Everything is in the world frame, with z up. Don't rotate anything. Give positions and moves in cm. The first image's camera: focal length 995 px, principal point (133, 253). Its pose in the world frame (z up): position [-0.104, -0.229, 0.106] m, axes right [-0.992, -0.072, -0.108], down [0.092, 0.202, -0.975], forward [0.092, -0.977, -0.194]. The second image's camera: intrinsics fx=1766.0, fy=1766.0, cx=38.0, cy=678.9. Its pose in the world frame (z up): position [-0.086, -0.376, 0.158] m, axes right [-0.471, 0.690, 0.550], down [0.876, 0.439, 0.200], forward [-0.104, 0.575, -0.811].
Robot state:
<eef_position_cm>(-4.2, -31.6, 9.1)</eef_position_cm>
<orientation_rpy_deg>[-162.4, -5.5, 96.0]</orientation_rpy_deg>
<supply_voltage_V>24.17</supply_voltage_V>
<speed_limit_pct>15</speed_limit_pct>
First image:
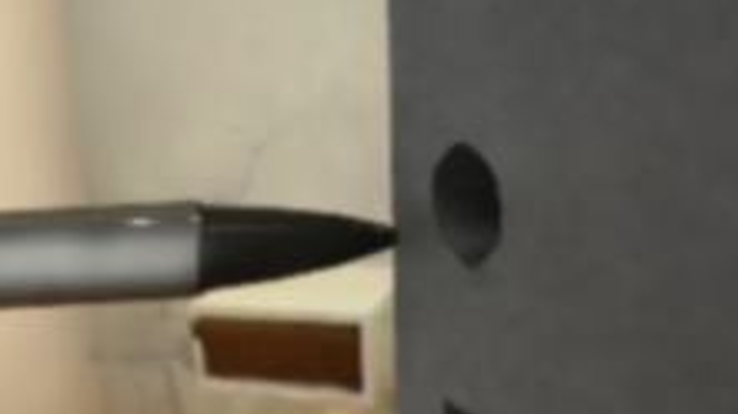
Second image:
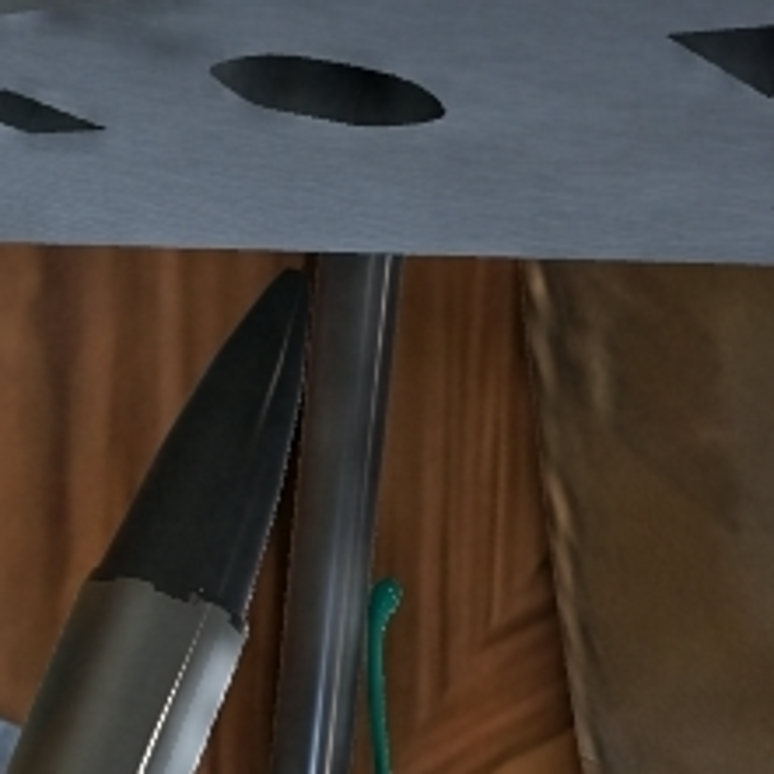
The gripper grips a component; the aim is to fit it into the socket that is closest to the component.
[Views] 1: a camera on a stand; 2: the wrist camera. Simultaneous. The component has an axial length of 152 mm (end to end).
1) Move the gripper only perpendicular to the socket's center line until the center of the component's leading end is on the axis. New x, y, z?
(-4.1, -31.8, 9.2)
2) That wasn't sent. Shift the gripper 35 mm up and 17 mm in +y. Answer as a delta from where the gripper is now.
(0.0, 1.7, 3.5)
